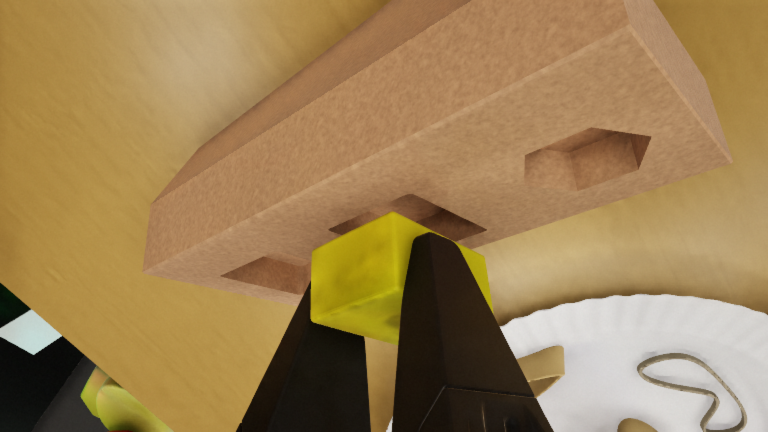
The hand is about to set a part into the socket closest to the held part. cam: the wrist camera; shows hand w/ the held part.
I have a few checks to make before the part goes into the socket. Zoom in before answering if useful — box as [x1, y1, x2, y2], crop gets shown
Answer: [180, 20, 550, 390]
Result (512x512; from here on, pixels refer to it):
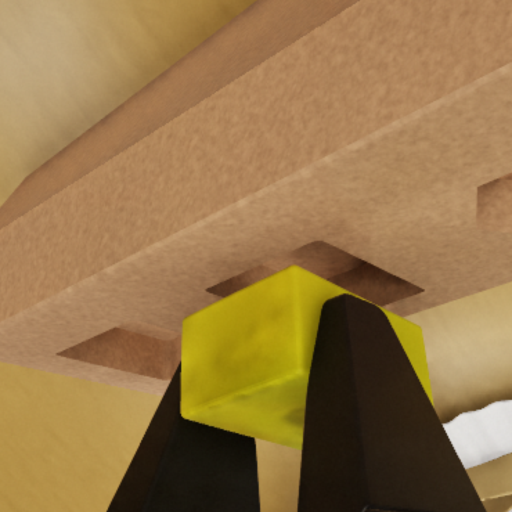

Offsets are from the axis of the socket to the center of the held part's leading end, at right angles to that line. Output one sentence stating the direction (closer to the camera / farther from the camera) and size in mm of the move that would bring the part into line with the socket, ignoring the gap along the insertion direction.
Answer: Move it 15.4 mm farther from the camera.

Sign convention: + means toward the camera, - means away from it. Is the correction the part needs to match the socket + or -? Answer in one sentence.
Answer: The correction is -.

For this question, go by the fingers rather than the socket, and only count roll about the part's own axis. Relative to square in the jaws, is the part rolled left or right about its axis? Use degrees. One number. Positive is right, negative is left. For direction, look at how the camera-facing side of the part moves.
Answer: -3

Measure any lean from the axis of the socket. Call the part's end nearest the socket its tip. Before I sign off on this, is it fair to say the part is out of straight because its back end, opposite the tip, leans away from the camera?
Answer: No

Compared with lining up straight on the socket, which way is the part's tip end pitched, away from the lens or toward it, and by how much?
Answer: Away from the lens, 4°

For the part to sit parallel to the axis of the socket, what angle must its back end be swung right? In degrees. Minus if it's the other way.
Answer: +3

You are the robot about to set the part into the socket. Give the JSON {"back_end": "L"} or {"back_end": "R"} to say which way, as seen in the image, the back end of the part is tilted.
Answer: {"back_end": "L"}

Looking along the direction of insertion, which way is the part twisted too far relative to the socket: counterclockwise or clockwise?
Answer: counterclockwise

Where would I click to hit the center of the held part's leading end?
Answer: (303, 320)

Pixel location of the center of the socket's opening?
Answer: (316, 290)

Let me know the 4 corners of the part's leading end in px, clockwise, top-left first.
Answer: (177, 315), (294, 259), (425, 324), (309, 366)

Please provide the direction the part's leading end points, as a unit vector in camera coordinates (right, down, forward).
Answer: [0.01, -0.88, 0.48]

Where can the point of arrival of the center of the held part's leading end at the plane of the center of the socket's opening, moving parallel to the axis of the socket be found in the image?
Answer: (298, 257)
